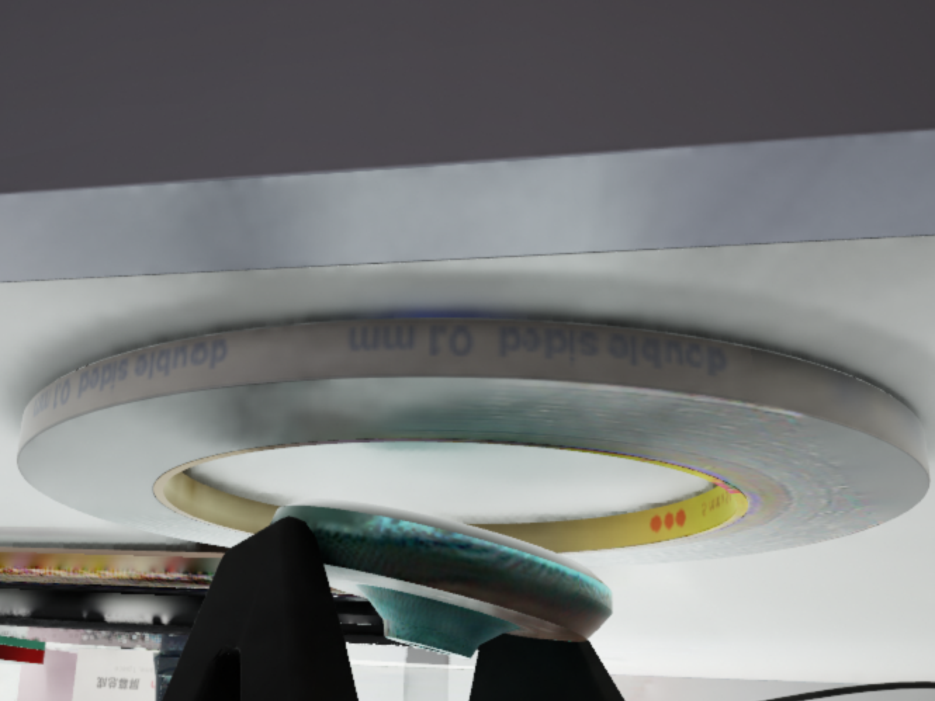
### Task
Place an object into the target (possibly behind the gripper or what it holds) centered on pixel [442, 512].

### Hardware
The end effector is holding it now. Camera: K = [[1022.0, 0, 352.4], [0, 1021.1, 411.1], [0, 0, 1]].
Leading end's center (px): (444, 538)
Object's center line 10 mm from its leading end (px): (426, 616)
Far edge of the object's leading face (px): (444, 558)
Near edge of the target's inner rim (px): (443, 441)
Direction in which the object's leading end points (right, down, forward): [0.25, -0.94, 0.23]
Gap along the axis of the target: 6.3 mm
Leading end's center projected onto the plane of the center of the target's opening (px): (445, 490)
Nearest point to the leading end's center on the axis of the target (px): (441, 556)
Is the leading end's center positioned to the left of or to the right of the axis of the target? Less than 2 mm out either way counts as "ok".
ok
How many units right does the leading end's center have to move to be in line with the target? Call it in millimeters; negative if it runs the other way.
-0.3
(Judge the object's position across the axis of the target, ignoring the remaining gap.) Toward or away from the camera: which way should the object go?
Away from the camera
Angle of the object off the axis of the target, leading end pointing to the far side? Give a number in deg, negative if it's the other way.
-1
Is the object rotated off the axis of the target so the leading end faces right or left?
Right
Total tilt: 12°
